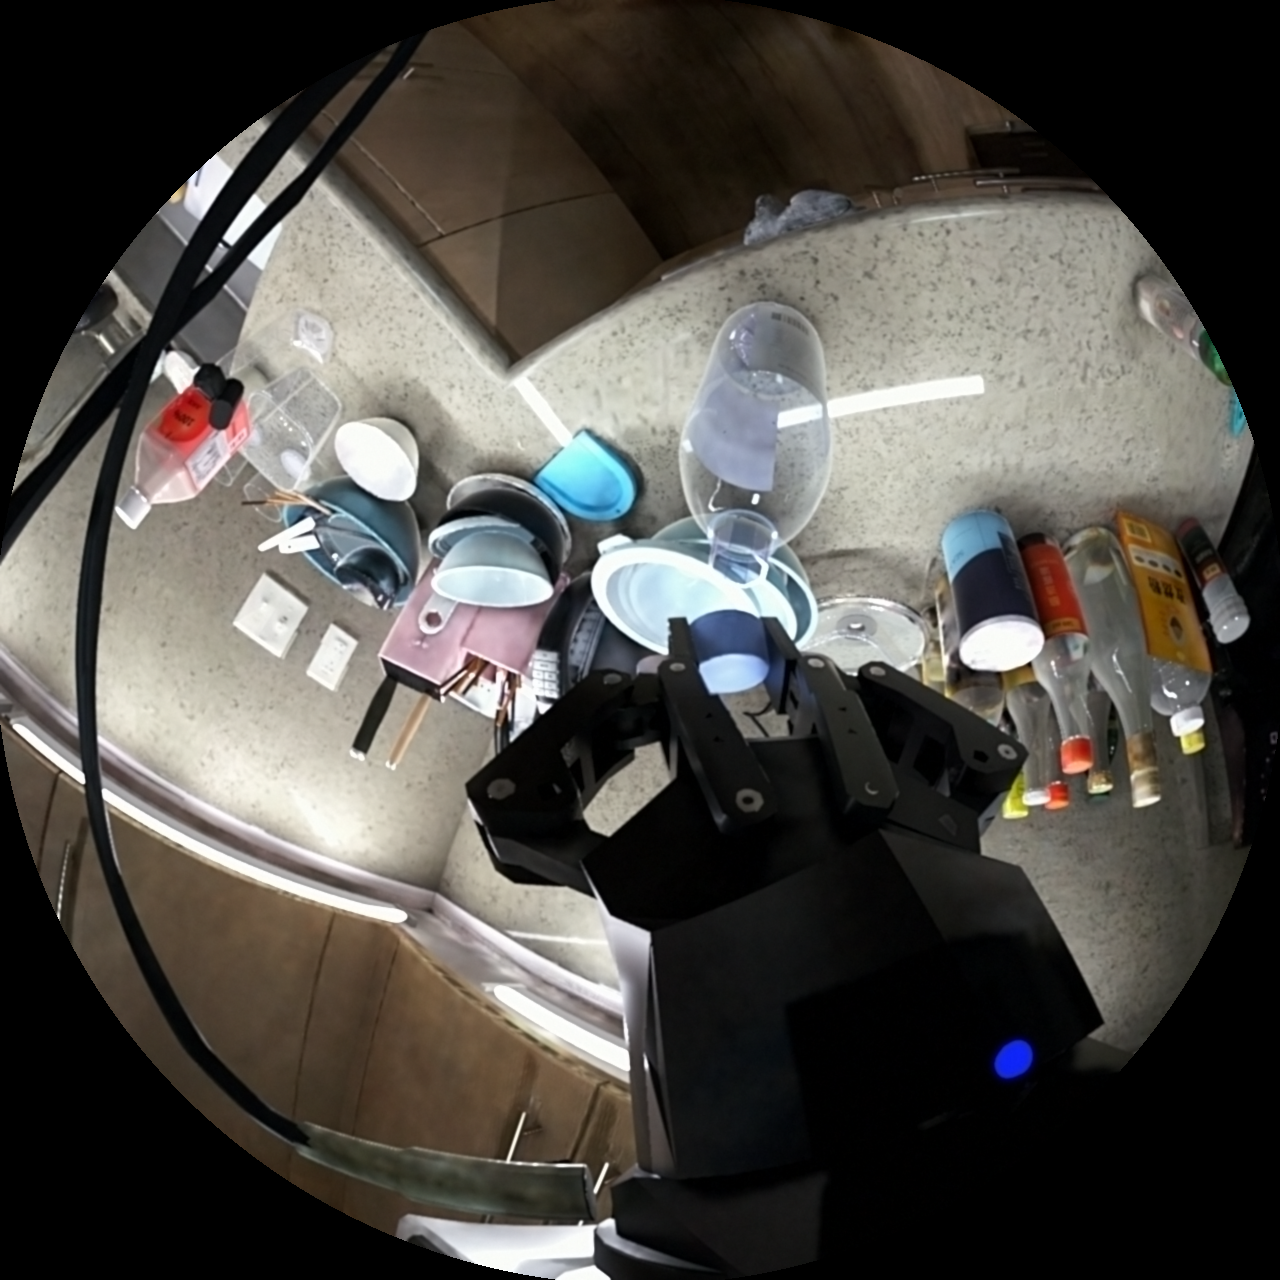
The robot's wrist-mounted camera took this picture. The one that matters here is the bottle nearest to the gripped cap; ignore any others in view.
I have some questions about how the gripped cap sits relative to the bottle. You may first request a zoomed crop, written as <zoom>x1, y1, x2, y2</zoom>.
<zoom>630, 480, 840, 690</zoom>
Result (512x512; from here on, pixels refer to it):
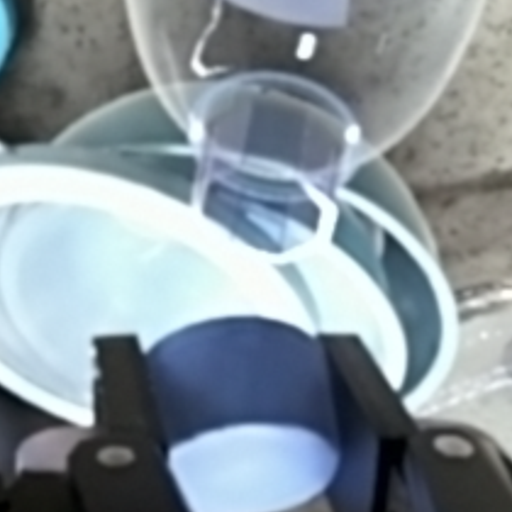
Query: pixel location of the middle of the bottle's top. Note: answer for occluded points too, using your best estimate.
(261, 214)
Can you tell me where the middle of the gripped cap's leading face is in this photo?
(230, 371)
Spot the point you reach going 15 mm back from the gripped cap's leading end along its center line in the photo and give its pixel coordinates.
(240, 455)
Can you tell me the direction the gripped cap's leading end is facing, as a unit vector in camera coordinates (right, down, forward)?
[0.00, -0.83, 0.56]
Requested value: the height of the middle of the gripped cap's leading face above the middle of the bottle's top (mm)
25.8 mm
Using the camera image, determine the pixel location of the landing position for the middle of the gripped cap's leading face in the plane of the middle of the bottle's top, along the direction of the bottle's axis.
(254, 245)
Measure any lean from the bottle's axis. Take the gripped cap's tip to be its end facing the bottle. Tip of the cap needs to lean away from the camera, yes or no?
No
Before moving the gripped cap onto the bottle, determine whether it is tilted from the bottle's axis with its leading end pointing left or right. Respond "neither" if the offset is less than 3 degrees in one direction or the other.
Left
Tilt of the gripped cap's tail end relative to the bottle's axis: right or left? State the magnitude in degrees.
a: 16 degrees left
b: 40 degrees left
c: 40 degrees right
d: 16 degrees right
d
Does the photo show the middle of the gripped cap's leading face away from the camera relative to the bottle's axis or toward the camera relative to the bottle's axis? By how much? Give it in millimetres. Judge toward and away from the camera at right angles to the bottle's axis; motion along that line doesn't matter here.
Away, 8.1 mm
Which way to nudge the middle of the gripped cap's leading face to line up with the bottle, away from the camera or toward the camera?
Toward
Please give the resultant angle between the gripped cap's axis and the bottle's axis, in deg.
16 degrees
